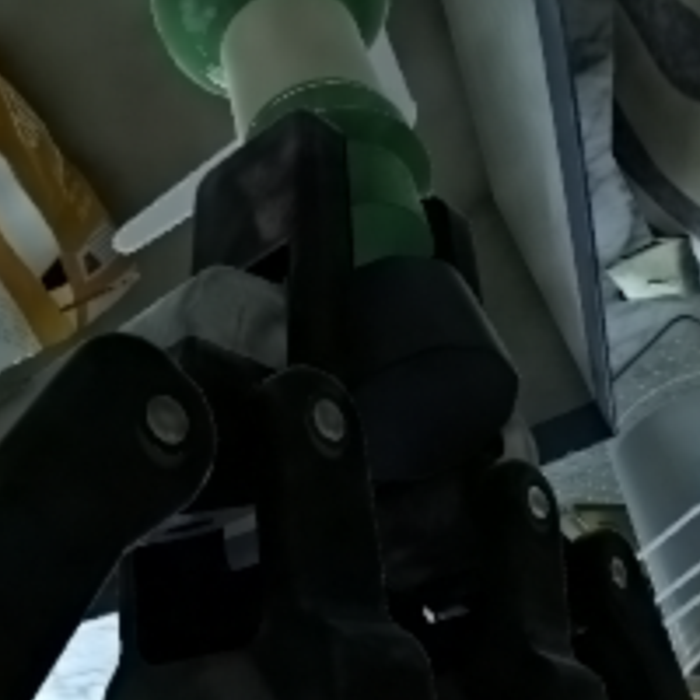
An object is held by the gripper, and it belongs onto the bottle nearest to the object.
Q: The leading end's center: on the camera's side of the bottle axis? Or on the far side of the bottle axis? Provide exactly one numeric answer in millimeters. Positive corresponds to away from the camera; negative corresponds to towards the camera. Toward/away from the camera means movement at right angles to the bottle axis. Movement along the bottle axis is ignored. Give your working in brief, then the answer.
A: Leading end at (383,327), bottle at (361,263)
Gap along the axis ≈ 14.1 mm
Pushed straight on, it lands at (358,250)
Its miss has a component of 12.9 px towards the camera
Scale that way ≈ 5.67 px/mm
Offset = 12.9 / 5.67 = 2.3 mm
Answer: -2.3

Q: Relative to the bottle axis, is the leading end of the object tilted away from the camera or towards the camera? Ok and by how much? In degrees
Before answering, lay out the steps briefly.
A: If it were straight, the object would be seen about 47° from end-on
It's seen about 47° from end-on
Its back end leans 47 - 47 = 0°
Answer: 0°

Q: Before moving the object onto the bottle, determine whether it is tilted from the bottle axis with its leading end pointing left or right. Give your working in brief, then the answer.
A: Leading end at (383,327)
10 mm back along its center line: (410,387)
If it were straight, that would be at (404,390)
The difference has a component of 6.3 px right
At about 9.01 px/mm, that's 6.3 / 9.01 = 0.7 mm
Its back end leans asin(0.7 / 10) = 4° that way, so its leading end points left
Answer: left

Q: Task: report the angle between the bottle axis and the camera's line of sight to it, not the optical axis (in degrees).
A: 43°

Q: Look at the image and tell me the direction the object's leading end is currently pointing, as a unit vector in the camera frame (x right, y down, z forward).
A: [-0.28, -0.65, 0.71]

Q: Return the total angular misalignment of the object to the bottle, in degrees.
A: 4°
